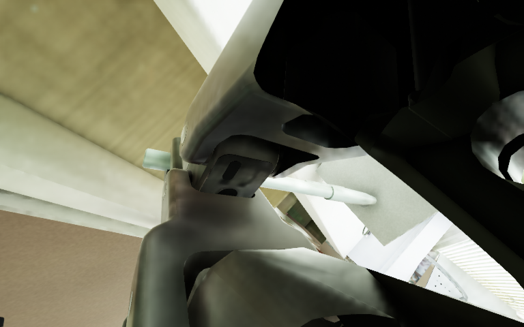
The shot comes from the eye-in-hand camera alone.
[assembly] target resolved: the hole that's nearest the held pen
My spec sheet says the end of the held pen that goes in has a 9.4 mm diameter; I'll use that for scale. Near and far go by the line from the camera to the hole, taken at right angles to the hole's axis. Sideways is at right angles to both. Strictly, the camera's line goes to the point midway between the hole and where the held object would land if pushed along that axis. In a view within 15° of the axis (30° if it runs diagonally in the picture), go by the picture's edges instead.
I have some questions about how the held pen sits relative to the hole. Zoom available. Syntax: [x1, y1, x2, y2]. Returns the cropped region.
[350, 150, 450, 250]
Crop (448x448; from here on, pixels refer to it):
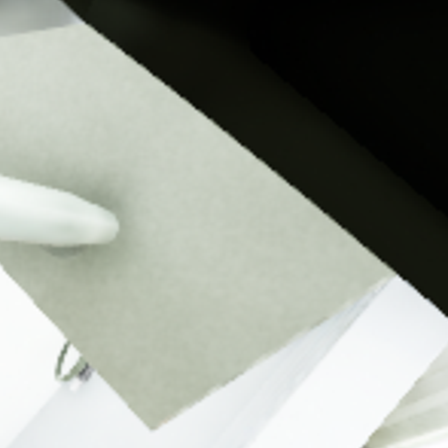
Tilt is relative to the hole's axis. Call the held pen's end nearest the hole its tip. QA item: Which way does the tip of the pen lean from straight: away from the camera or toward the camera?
The tip leans 7° toward the camera.
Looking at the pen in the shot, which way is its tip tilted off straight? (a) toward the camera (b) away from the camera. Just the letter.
a
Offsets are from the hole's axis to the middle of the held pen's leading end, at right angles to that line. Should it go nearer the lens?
No
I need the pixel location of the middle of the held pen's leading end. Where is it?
(101, 226)
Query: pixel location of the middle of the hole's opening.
(61, 229)
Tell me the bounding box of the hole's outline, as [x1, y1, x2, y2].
[31, 201, 91, 258]
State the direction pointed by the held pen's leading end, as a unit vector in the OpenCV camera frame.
[0.86, 0.20, 0.47]
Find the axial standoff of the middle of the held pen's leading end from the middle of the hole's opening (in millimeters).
1.9
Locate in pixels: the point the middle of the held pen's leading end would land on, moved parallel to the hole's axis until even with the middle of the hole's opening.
(104, 224)
